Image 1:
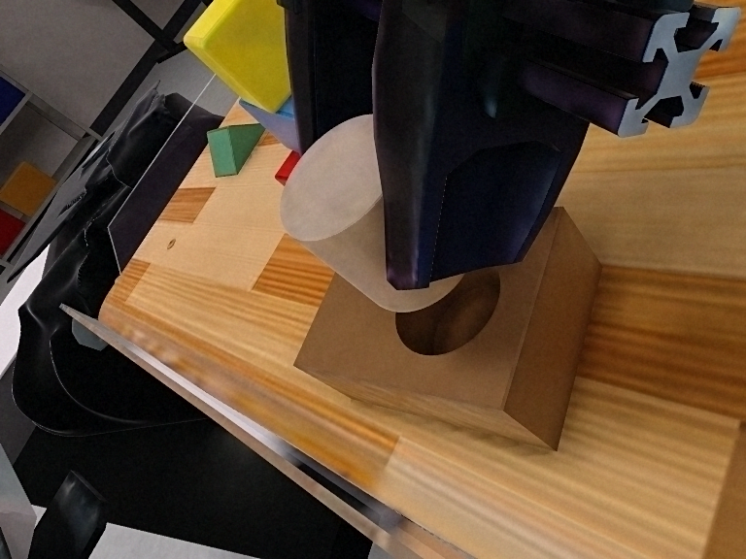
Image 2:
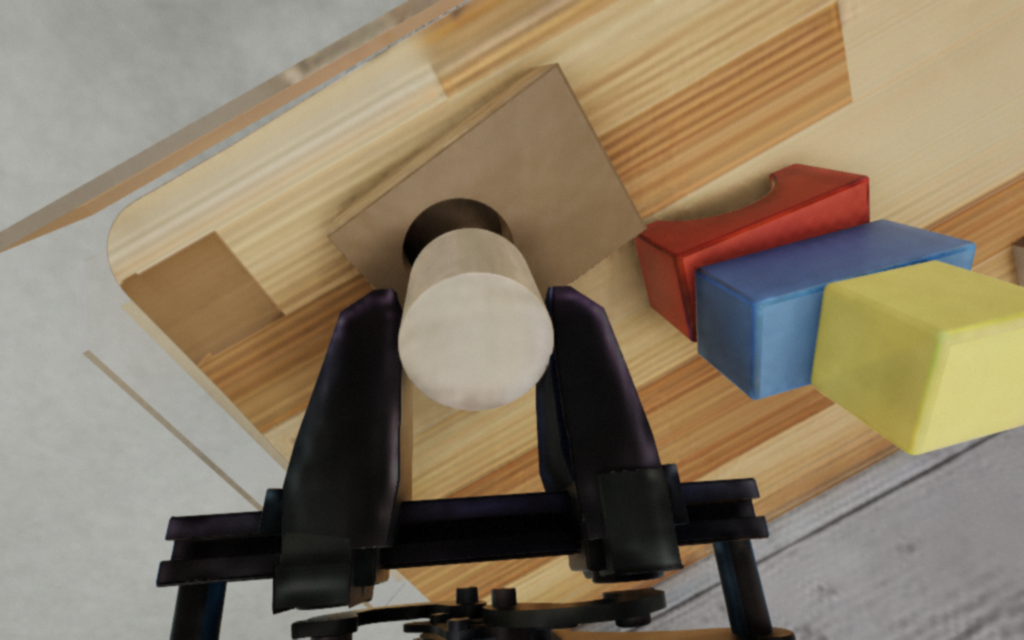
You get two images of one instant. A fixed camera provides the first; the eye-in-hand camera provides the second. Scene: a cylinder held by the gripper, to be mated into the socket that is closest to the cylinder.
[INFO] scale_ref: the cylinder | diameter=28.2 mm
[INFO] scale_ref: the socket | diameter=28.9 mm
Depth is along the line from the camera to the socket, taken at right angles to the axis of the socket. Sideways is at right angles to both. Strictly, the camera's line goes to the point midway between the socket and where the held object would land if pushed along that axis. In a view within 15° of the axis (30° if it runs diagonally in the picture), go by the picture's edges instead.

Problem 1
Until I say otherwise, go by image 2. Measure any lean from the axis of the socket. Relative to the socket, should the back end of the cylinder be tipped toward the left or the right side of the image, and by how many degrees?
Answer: Toward the right side, 5 degrees

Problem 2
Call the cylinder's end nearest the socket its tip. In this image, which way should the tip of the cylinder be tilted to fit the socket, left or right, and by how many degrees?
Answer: Left, 5 degrees

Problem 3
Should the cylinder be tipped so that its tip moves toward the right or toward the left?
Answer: Its tip should move toward the left.

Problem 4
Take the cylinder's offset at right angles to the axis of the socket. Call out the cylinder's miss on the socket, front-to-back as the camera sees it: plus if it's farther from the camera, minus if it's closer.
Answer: +3.3 mm
